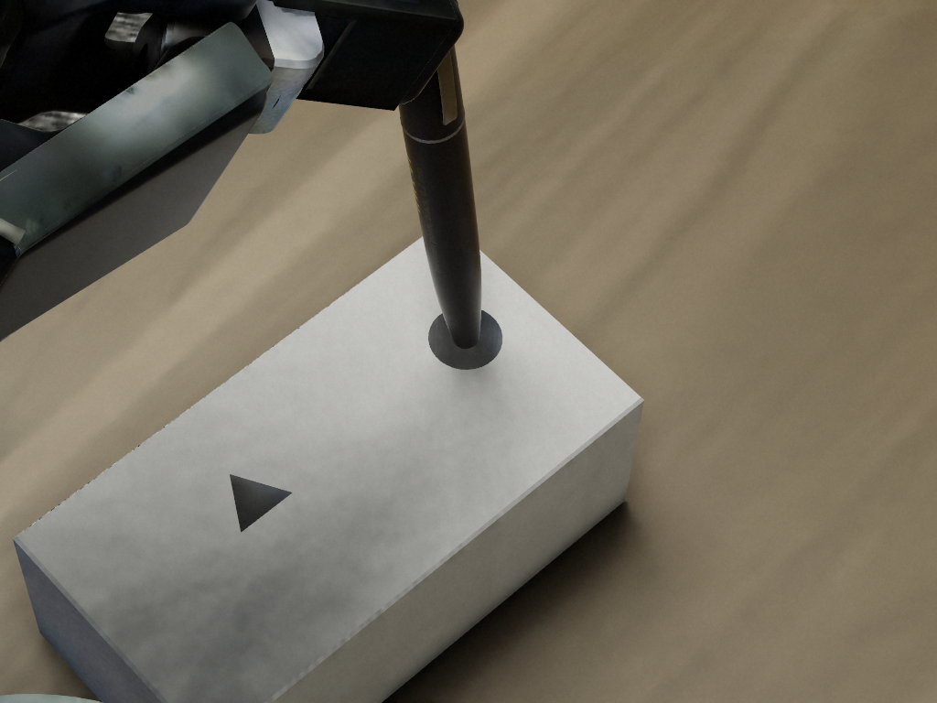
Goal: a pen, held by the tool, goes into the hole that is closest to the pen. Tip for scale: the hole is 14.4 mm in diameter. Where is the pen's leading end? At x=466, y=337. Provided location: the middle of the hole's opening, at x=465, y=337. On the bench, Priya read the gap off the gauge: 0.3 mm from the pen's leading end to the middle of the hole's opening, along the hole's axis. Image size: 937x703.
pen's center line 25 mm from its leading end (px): x=455, y=269
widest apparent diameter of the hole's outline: 75 px
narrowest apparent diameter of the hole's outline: 63 px
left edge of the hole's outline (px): x=428, y=335
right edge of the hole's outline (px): x=502, y=340
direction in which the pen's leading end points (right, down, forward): [0.07, 0.49, 0.87]
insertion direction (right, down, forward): [-0.03, 0.52, 0.85]
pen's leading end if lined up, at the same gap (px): x=465, y=336
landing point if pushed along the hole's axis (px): x=465, y=338
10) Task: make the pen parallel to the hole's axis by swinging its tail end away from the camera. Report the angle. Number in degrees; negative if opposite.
2
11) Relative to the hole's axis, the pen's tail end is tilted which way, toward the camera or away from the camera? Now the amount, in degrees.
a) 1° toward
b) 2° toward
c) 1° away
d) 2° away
b
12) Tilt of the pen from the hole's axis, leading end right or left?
right
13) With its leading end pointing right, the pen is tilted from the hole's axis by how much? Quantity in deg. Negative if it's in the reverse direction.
6
